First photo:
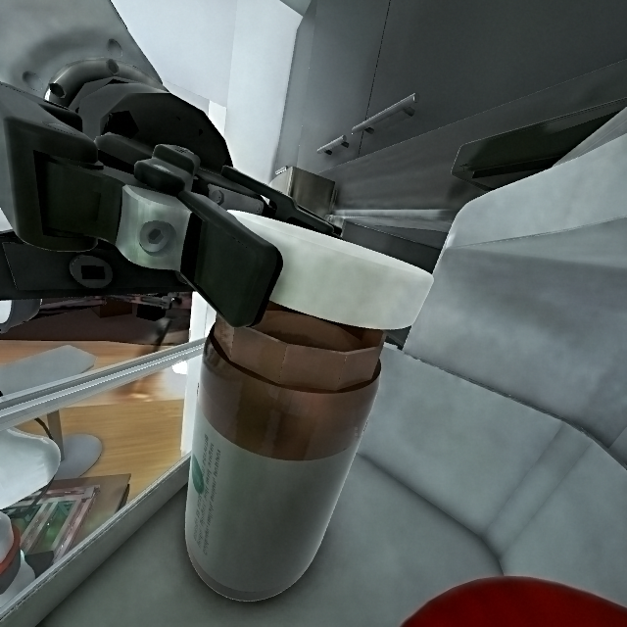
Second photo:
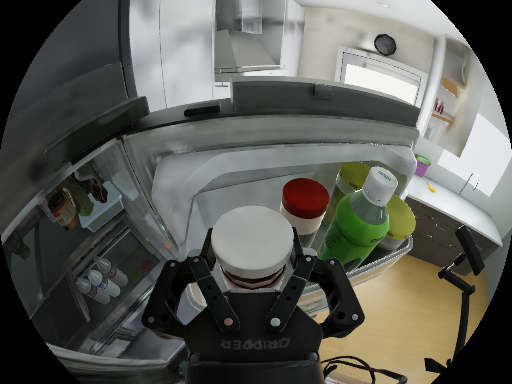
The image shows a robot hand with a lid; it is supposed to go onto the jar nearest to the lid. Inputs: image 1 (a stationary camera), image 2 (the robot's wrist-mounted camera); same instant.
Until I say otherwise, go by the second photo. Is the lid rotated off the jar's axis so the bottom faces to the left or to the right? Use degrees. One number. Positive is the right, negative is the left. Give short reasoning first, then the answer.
Bottom at [252, 243]
10 mm back along its center line: [252, 236]
If it were straight, that would be at [252, 237]
The difference has a component of 0.1 px to the right
At about 1.11 px/mm, that's 0.1 / 1.11 = 0.1 mm
Its upper end leans asin(0.1 / 10) = 1° that way, so its bottom points to the left
=> -1

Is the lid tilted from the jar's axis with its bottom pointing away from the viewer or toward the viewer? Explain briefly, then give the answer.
Bottom at [252, 243]
10 mm back along its center line: [252, 236]
If it were straight, that would be at [252, 237]
The difference has a component of 0.7 px away from the viewer
At about 0.92 px/mm, that's 0.7 / 0.92 = 0.8 mm
Its upper end leans asin(0.8 / 10) = 5° that way, so its bottom points toward the viewer
=> toward

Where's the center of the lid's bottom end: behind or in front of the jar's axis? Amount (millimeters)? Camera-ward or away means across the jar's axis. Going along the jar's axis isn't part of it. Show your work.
The second photo: bottom at [252, 243], jar at [252, 252]
The first photo: bottom at [318, 282], jar at [306, 311]
Let g be the gap along the axis, d the offset away from the second photo's camera, and s the offset to the right in the second photo
s ≈ 0.2 mm
In the second photo it looks 8.6 mm out along the axis: 0.48 g + 0.88 d = 8.6
In the first photo it looks 12.1 mm out along the axis: 0.95 g - 0.16 d - 0.26 s = 12.1
Solving: g = 13.2 mm, d = 2.6 mm
=> behind, 2.6 mm
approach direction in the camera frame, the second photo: [0.00, 0.74, 0.67]
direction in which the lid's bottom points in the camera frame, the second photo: [-0.01, 0.79, 0.61]
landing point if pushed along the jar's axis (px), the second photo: [252, 250]
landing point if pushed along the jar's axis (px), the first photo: [310, 313]

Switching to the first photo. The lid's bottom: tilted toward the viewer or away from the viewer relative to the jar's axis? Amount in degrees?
away, 3°

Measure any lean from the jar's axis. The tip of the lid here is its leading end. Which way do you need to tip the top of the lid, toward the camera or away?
away
